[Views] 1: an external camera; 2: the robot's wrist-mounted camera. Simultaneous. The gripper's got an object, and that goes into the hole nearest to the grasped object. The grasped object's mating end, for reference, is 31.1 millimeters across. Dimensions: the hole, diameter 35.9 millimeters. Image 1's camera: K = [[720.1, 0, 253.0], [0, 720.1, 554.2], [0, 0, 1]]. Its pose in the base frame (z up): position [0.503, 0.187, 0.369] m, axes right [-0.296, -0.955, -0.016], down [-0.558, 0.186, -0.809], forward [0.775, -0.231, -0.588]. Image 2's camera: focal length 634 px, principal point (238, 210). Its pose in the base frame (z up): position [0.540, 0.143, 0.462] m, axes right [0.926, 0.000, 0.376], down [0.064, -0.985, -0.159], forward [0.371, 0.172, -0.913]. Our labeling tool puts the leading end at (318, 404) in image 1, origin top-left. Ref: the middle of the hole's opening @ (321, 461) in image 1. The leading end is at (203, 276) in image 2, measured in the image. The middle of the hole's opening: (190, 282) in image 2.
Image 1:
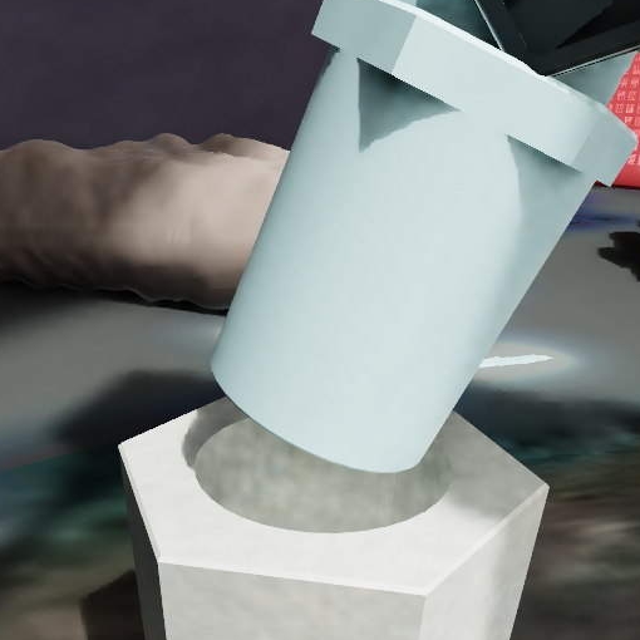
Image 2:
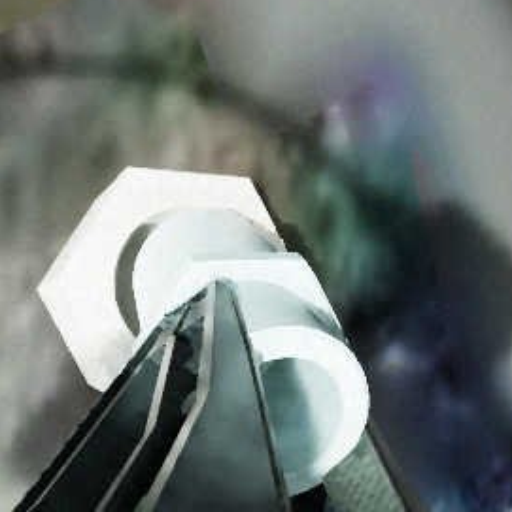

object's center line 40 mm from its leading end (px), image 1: (483, 73)
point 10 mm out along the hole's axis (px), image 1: (324, 395)
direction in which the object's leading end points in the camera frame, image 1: [-0.38, 0.74, 0.56]
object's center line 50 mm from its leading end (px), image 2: (260, 380)
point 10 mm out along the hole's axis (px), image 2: (204, 279)
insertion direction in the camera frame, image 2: [-0.38, 0.16, 0.91]
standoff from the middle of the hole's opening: 8.7 mm
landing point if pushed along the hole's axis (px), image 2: (191, 278)
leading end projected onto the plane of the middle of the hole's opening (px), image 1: (315, 461)
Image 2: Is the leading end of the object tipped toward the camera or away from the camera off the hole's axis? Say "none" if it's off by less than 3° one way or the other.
away
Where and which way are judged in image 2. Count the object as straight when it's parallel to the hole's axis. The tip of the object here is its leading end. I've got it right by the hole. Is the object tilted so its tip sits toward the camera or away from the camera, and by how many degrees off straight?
Tip away from the camera, 13°
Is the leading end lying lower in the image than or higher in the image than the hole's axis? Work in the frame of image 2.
higher
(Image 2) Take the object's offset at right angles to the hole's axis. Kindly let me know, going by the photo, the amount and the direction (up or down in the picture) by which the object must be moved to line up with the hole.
Down, 0.7 mm
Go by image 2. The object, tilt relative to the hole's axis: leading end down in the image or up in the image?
up
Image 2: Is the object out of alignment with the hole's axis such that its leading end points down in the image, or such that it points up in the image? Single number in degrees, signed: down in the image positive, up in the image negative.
-19
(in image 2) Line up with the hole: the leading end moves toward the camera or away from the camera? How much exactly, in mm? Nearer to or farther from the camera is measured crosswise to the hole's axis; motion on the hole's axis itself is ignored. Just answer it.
toward, 0.5 mm
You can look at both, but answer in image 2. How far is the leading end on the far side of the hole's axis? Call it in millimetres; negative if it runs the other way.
0.5
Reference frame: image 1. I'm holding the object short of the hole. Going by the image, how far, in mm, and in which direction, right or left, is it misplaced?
0.8 mm, left
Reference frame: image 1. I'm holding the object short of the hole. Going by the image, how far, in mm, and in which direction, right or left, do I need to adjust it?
0.8 mm, right
